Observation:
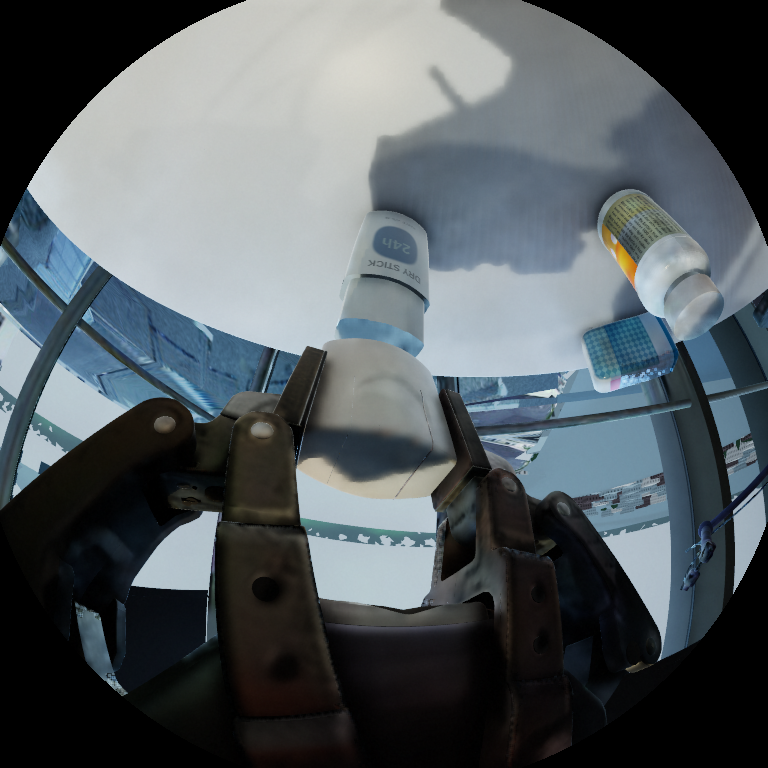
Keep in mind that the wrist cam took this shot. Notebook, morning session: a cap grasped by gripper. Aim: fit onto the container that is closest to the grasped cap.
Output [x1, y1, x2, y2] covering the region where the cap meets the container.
[220, 260, 540, 580]
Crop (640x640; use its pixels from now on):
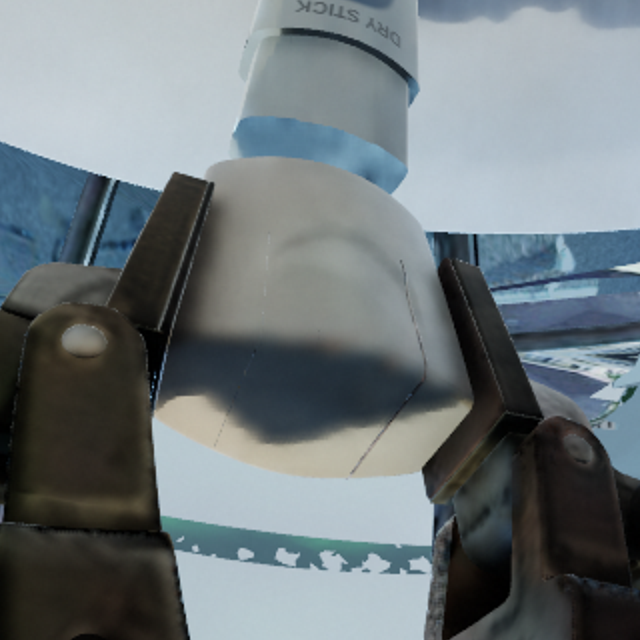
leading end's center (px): (307, 231)
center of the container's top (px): (317, 163)
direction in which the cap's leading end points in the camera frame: [-0.03, -0.57, 0.82]
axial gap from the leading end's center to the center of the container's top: 20.9 mm
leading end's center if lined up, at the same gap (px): (306, 244)
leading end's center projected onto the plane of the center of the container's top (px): (318, 149)

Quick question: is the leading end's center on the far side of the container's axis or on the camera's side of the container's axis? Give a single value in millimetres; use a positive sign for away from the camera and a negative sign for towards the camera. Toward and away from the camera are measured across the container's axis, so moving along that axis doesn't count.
-5.0

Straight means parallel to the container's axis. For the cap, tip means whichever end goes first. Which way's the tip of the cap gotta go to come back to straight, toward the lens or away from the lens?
Toward

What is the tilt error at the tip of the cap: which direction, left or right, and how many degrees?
Left, 4°

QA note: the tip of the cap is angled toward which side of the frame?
Left
